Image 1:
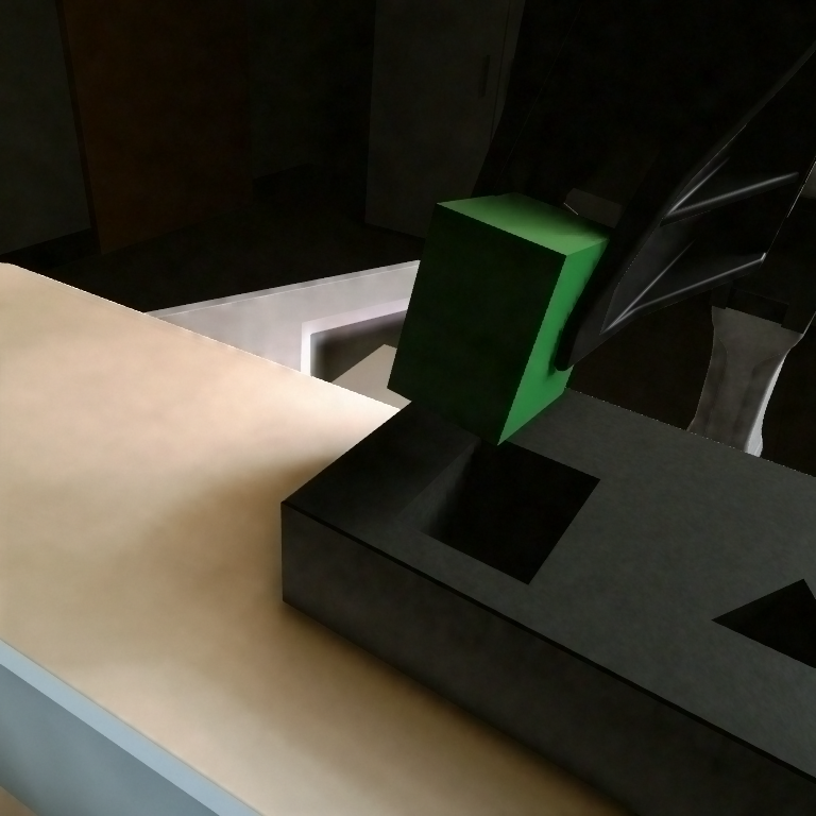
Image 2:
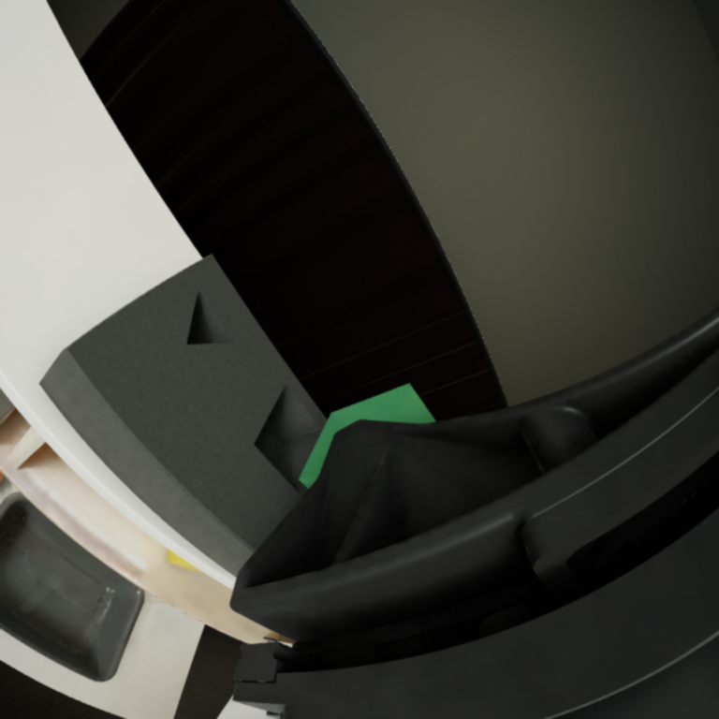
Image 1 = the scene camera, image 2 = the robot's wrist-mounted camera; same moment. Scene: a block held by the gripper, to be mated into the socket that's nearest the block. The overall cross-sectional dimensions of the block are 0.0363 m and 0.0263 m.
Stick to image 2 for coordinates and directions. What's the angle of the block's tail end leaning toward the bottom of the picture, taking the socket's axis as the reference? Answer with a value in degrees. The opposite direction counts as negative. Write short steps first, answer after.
Leading end at [336, 464]
10 mm back along its center line: [355, 459]
If it were straight, that would be at [357, 459]
The difference has a component of 0.0 px toward the top of the picture
At about 2.54 px/mm, that's 0.0 / 2.54 = 0.0 mm
Its tail end leans asin(0.0 / 10) = 0° that way
Answer: 0
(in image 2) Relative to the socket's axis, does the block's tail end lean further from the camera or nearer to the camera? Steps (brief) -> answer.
If it were straight, the block would be seen about 59° from end-on
It's seen about 50° from end-on
Its tail end leans 59 - 50 = 9° nearer to the camera, so its leading end points further from the camera
Answer: Nearer
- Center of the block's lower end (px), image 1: [480, 391]
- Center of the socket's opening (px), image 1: [502, 497]
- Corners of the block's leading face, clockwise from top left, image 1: [386, 388], [466, 347], [562, 393], [496, 446]
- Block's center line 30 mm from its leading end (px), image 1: [523, 262]
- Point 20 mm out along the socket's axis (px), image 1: [518, 420]
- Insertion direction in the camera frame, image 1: [-0.08, 0.84, 0.54]
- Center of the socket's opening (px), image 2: [291, 436]
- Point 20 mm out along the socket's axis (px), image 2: [330, 423]
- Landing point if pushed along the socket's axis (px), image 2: [303, 472]
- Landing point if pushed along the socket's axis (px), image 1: [470, 453]
